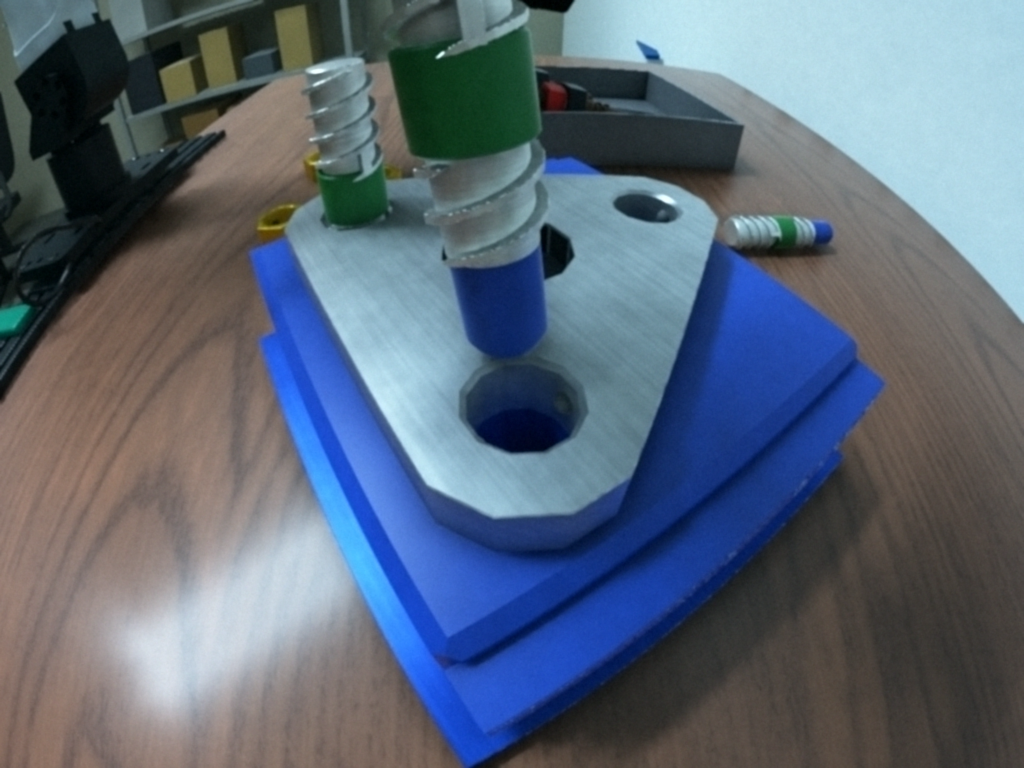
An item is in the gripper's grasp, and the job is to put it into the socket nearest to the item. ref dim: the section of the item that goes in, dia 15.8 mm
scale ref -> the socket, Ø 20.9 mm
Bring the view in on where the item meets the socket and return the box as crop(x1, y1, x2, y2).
crop(250, 10, 740, 500)
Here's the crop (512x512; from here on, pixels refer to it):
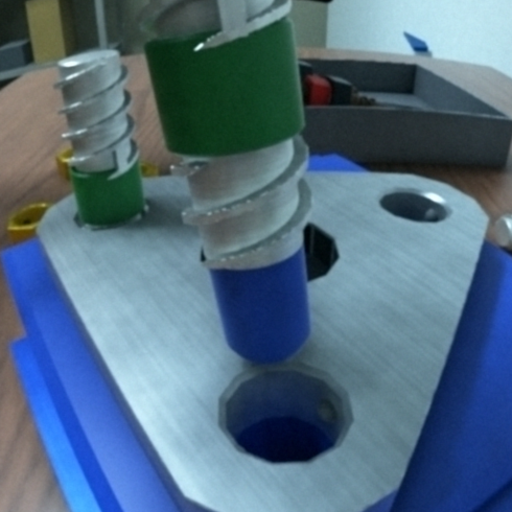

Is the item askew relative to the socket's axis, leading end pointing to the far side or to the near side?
near side

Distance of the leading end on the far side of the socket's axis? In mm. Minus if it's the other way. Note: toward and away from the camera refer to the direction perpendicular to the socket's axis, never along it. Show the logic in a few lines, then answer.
Leading end at (269, 342), socket at (285, 408)
Gap along the axis ≈ 4.3 mm
Pushed straight in, it lands at (269, 358)
Its miss has a component of 49.5 px to the far side
Scale that way ≈ 4.04 px/mm
Offset = 49.5 / 4.04 = 12.3 mm
Answer: +12.3

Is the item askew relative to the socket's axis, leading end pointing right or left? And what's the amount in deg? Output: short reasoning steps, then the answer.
Leading end at (269, 342)
50 mm back along its center line: (222, 60)
If it were straight, that would be at (271, 60)
The difference has a component of 51.0 px left
At about 7.58 px/mm, that's 51.0 / 7.58 = 6.7 mm
Its back end leans asin(6.7 / 50) = 8° that way, so its leading end points right
Answer: 8° right

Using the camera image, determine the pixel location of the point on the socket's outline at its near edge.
(284, 462)

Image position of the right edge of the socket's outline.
(350, 409)

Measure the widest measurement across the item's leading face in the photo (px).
77

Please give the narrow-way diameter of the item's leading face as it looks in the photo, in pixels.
48

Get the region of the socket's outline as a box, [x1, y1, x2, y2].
[221, 363, 350, 462]

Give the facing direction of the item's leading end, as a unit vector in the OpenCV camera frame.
[0.12, 0.71, 0.69]

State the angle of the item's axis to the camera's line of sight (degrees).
52
